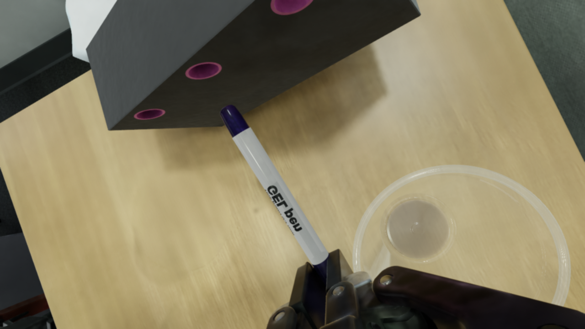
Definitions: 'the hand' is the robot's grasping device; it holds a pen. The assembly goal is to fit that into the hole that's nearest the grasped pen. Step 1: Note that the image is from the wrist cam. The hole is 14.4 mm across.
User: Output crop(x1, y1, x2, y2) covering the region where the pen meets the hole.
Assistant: crop(120, 30, 290, 200)
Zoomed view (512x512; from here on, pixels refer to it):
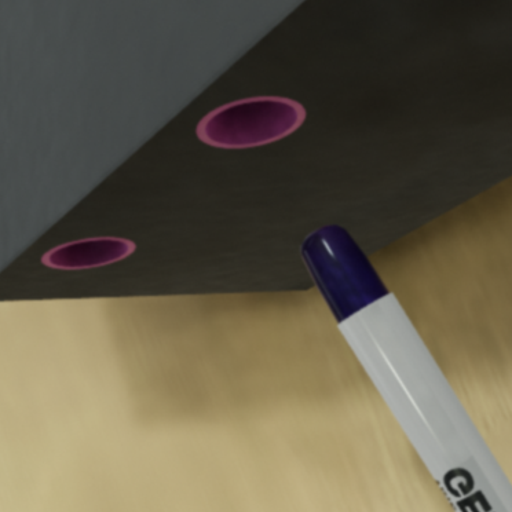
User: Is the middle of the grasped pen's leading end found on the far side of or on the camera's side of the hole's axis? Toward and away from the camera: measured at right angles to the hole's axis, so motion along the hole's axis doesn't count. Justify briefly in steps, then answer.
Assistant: Leading end at (316, 231), hole at (252, 123)
Gap along the axis ≈ 18.6 mm
Pushed straight in, it lands at (283, 121)
Its miss has a component of 4.7 px away from the camera
Scale that way ≈ 2.8 px/mm
Offset = 4.7 / 2.8 = 1.7 mm
So: far side
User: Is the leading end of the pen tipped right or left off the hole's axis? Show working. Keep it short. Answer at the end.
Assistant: Leading end at (316, 231)
30 mm back along its center line: (415, 390)
If it were straight, that would be at (369, 410)
The difference has a component of 50.7 px right
At about 6.25 px/mm, that's 50.7 / 6.25 = 8.1 mm
Its back end leans asin(8.1 / 30) = 16° that way, so its leading end points left
So: left
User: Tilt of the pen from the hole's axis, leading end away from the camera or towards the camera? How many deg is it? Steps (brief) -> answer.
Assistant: If it were straight, the pen would be seen about 73° from end-on
It's seen about 81° from end-on
Its back end leans 81 - 73 = 8° away from the camera, so its leading end points towards the camera
So: towards, 8°
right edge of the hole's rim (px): (297, 113)
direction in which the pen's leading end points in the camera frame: [-0.51, -0.85, -0.14]
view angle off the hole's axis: 65°
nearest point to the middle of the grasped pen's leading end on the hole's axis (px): (285, 235)
